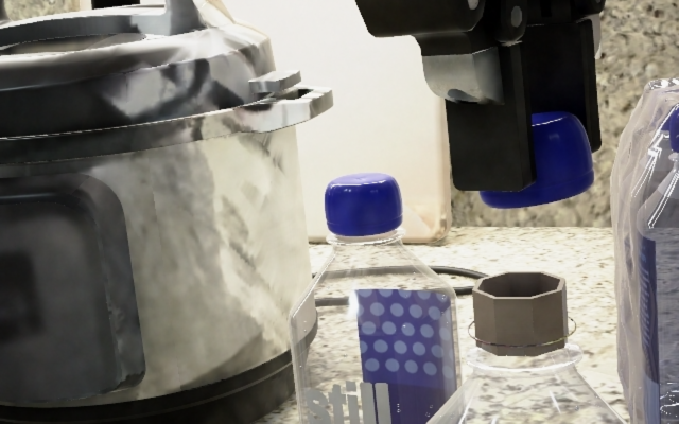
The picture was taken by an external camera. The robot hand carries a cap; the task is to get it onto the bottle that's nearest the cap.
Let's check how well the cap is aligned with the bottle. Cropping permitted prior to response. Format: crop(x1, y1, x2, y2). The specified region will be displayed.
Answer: crop(420, 110, 660, 350)
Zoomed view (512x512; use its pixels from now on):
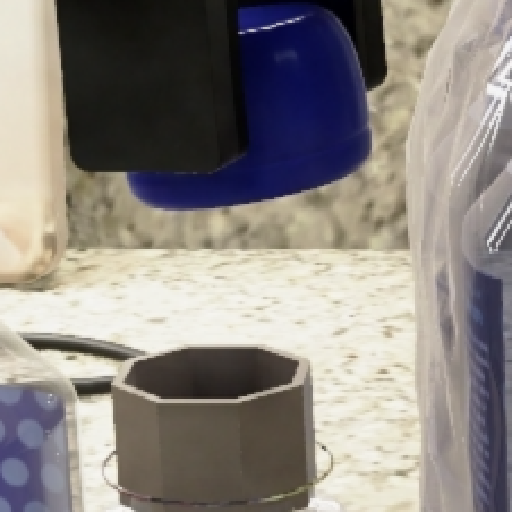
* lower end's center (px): [252, 179]
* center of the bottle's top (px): [211, 372]
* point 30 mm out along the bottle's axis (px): [197, 149]
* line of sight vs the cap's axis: 78 deg
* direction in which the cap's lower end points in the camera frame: [0.21, 0.96, 0.18]
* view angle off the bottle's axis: 72 deg
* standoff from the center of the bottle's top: 0.0251 m
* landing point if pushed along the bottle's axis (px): [262, 364]
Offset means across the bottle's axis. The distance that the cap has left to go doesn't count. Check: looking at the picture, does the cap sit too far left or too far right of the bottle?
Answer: Too far right
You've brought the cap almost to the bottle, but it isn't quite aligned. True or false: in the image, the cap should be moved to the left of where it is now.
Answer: True
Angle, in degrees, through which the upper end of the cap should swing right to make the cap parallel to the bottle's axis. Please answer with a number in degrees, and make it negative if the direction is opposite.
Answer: +7
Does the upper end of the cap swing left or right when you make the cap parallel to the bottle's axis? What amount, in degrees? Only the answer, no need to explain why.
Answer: 7 deg right
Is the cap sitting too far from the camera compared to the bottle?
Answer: Yes
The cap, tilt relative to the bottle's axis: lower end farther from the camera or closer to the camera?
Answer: closer
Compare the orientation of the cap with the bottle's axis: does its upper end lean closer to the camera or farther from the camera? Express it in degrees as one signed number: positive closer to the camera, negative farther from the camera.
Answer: -2
